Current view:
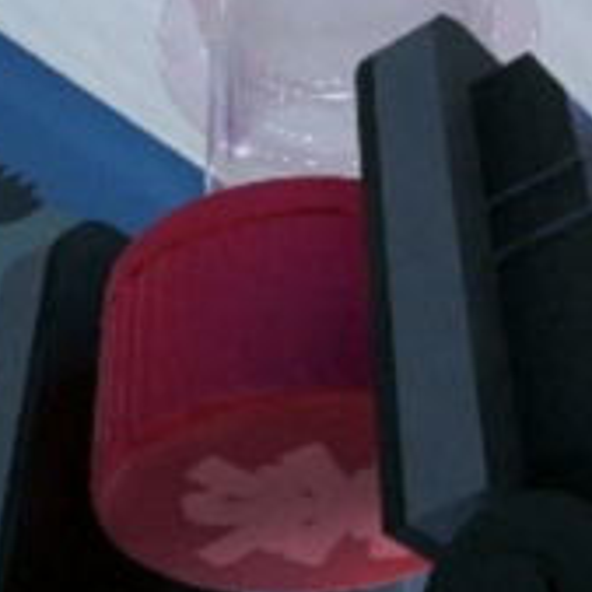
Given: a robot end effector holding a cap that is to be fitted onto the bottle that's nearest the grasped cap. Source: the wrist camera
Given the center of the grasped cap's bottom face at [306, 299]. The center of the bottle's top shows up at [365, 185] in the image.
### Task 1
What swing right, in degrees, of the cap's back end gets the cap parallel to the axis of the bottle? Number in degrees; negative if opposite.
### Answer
1
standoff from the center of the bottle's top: 8.4 mm
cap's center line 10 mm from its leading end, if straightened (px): [313, 420]
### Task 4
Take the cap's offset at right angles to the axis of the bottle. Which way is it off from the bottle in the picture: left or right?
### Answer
Left
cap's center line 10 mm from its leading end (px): [309, 421]
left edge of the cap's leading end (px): [108, 315]
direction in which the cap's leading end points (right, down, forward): [-0.10, -0.67, 0.74]
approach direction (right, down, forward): [-0.12, -0.66, 0.74]
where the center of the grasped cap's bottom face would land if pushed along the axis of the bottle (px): [302, 210]
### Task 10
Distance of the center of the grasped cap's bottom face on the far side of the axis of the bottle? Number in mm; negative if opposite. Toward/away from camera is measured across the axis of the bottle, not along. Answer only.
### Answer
2.4
